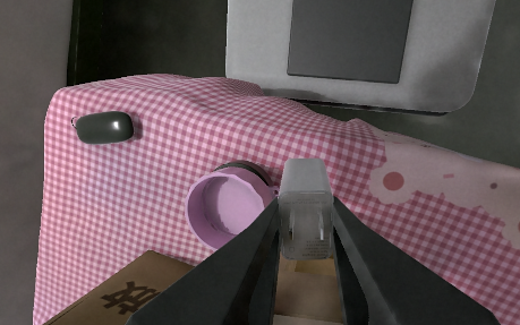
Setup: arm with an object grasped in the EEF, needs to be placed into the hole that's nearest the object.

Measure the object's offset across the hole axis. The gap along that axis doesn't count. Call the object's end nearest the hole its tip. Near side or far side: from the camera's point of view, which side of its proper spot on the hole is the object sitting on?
Near side
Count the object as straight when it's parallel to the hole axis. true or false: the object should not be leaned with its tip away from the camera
true
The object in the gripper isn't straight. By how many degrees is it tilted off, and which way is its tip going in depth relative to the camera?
9°, tip away from the camera
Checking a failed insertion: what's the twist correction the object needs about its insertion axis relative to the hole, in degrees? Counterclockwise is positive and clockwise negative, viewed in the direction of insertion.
-8°
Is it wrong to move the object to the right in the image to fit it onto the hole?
No
